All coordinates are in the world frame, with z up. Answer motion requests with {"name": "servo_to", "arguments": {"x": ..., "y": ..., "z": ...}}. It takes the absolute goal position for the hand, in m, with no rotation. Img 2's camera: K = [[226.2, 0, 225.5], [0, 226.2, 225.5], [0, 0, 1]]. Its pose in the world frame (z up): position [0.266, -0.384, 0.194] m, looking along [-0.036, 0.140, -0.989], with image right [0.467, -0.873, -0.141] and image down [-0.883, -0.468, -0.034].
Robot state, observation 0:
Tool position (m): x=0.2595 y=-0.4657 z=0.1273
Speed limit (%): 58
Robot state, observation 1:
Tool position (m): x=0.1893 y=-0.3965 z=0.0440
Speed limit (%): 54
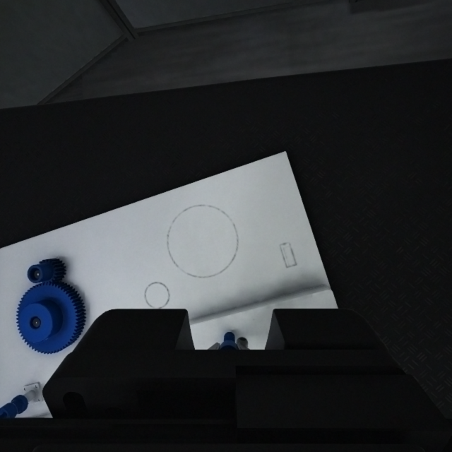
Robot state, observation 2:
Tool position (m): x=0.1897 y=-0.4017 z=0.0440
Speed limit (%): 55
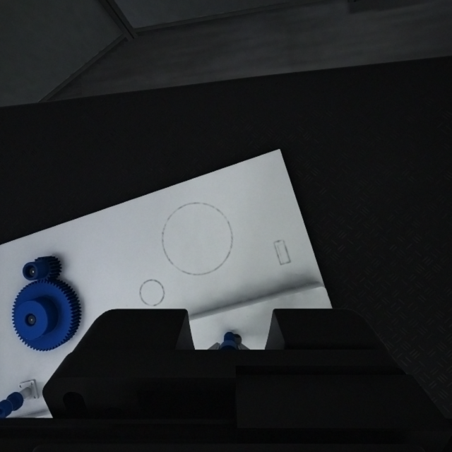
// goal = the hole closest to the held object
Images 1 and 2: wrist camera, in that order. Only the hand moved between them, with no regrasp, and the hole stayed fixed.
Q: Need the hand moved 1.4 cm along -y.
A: {"name": "servo_to", "arguments": {"x": 0.1897, "y": -0.4157, "z": 0.0440}}
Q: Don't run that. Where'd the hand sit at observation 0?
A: x=0.2595 y=-0.4657 z=0.1273
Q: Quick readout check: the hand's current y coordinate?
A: -0.4017
